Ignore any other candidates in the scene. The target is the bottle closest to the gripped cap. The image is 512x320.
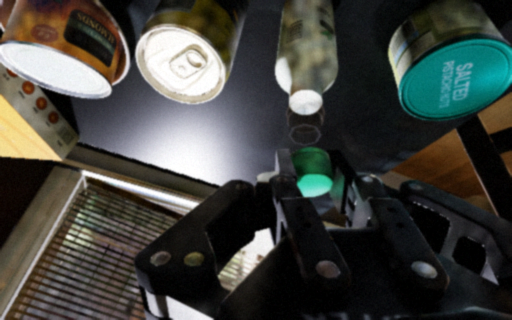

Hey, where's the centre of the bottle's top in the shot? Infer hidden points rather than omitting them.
x=304, y=135

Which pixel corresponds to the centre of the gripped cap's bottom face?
x=307, y=160

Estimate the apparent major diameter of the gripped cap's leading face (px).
43 px

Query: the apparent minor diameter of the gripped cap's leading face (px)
26 px

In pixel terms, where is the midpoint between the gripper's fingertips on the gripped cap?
x=306, y=164

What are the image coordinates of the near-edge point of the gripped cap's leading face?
x=308, y=147

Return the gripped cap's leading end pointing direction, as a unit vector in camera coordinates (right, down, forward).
[0.00, -0.78, 0.62]

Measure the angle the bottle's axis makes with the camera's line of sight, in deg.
48°

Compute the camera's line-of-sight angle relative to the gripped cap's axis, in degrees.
53°

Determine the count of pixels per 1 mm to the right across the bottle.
1.6

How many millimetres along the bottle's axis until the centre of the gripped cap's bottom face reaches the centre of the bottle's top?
20.4 mm

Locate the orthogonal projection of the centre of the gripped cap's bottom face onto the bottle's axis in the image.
x=304, y=160

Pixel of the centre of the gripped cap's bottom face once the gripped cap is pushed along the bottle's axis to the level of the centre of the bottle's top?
x=307, y=135

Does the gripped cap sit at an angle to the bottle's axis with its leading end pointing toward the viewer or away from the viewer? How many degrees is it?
away, 1°

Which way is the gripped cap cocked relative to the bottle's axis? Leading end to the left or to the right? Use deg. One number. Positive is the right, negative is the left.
-7

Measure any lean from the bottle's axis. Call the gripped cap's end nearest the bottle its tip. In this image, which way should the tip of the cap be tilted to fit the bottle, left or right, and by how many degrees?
Right, 7 degrees

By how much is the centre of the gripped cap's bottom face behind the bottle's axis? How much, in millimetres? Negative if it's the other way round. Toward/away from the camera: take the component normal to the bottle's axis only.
-0.1
